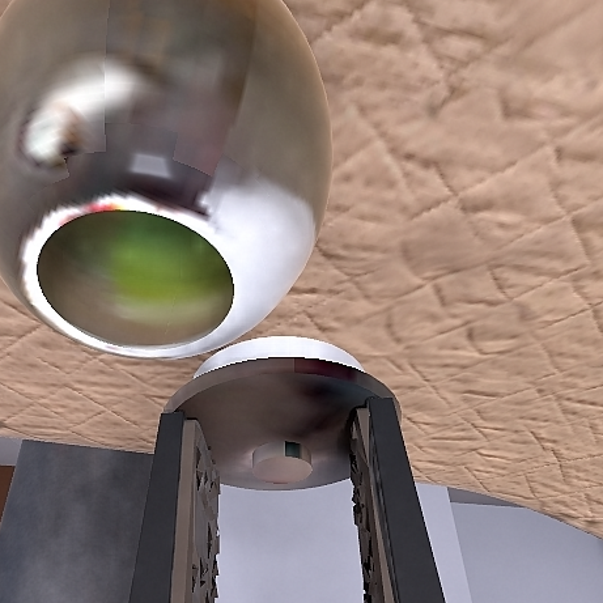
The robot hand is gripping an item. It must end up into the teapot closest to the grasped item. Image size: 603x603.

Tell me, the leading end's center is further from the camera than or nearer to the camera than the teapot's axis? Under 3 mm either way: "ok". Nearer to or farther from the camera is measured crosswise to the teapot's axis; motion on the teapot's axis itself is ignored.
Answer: Further

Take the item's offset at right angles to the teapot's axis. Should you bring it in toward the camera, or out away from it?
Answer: In toward the camera
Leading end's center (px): (278, 392)
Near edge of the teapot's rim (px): (130, 209)
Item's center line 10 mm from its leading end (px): (280, 435)
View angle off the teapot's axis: 46 degrees
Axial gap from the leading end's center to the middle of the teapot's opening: 17.5 mm
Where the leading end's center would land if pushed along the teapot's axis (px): (276, 326)
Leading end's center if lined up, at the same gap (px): (126, 356)
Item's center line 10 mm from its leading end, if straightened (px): (280, 435)
